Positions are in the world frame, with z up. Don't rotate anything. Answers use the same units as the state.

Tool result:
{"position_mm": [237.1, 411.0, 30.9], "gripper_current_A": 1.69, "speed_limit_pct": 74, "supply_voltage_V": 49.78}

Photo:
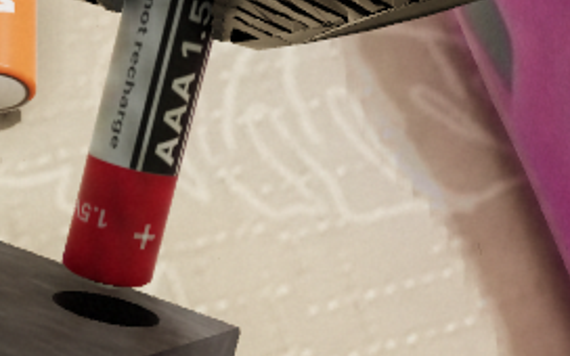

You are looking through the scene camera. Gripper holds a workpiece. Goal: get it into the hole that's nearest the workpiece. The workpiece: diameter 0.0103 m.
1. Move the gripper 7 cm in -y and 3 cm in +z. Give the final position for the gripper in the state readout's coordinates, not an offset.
[237.1, 341.0, 60.9]
